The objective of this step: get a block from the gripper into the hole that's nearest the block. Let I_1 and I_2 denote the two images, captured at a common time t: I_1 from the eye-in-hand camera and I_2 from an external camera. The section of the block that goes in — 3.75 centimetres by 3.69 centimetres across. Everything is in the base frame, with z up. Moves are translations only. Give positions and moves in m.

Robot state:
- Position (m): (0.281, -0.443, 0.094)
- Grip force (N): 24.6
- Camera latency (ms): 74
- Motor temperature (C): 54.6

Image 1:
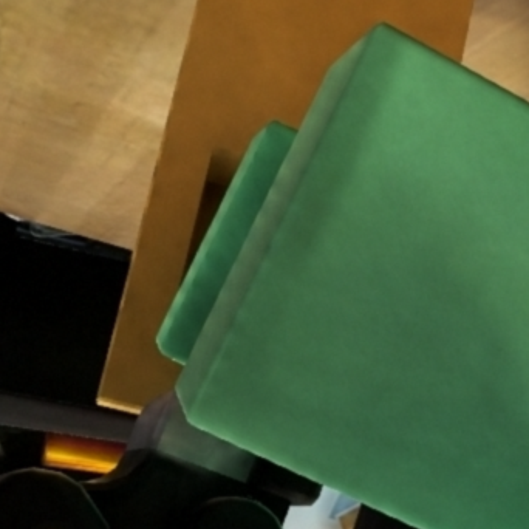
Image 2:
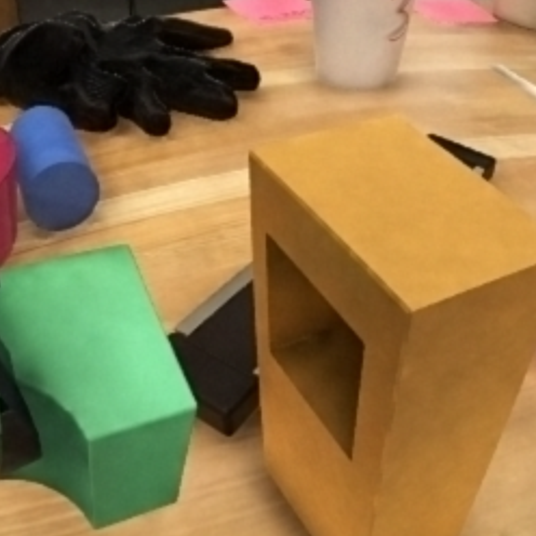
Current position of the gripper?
(0.281, -0.443, 0.094)
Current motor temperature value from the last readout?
54.6 C
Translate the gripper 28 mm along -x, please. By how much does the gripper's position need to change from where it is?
(-0.028, 0.000, 0.000)
